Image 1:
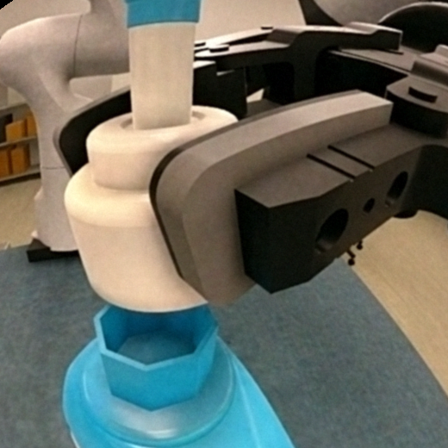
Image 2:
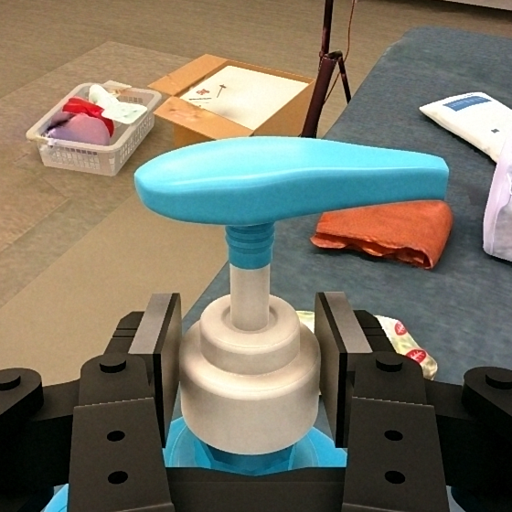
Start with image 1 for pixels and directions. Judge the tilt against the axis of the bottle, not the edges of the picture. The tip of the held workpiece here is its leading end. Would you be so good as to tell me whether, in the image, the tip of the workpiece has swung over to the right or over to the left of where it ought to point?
It has swung 8° over to the right.
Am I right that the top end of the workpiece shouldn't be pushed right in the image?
No
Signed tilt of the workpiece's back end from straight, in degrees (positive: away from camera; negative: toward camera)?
-7°
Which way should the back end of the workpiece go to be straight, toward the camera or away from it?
Away from the camera, by 7°.
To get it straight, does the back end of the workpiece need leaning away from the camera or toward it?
Away from the camera
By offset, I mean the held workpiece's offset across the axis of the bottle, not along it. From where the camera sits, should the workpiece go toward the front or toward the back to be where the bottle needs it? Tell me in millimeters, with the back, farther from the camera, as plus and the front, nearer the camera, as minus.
-3 mm
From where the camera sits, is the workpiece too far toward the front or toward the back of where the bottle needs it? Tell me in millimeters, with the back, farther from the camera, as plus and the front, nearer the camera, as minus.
+3 mm
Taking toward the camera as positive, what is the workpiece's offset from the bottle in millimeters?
-3 mm
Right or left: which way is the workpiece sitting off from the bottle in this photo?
right
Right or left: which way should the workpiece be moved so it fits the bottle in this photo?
left
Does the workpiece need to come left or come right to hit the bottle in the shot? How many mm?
Left, 4 mm
